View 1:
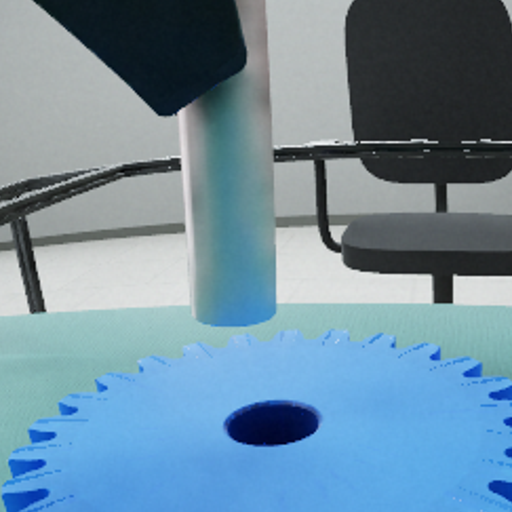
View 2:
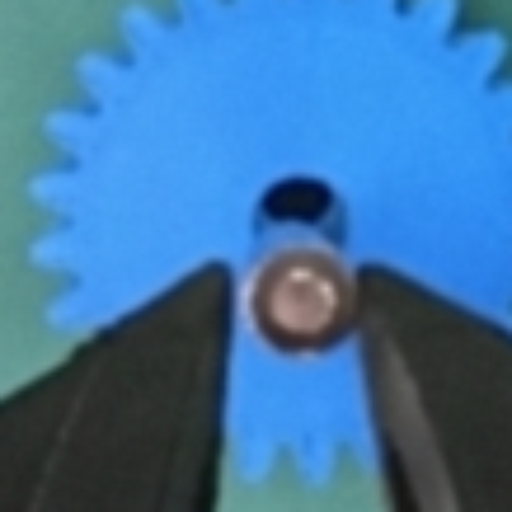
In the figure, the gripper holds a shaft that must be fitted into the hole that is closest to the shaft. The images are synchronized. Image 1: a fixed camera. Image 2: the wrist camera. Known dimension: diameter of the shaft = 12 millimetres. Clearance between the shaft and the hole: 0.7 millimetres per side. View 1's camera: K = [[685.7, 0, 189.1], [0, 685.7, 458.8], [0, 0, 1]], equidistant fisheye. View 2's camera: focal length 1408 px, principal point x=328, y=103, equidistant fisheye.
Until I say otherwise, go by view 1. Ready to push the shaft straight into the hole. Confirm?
Not yet. Swing the shaft's rear end 5° left, pivoting on its leading end. Shift the shaft 3.8 mm right and 2.0 mm toward the camera. Then guide it straight in.
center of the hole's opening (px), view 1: x=272, y=421
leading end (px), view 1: x=234, y=314
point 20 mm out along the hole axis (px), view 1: x=259, y=290
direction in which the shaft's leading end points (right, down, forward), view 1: [0.06, 0.86, 0.51]
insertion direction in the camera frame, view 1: [0.14, 0.86, 0.49]
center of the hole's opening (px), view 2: x=301, y=222
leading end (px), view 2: x=289, y=265
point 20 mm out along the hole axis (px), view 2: x=304, y=241
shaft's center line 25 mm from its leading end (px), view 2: x=294, y=281
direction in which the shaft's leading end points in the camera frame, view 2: [-0.05, 0.04, 1.00]
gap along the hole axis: 16.4 mm
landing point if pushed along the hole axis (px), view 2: x=287, y=248
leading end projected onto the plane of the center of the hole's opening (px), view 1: x=246, y=418

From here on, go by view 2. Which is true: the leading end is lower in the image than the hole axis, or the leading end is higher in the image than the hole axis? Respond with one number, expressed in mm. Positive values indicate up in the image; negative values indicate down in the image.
-3.9
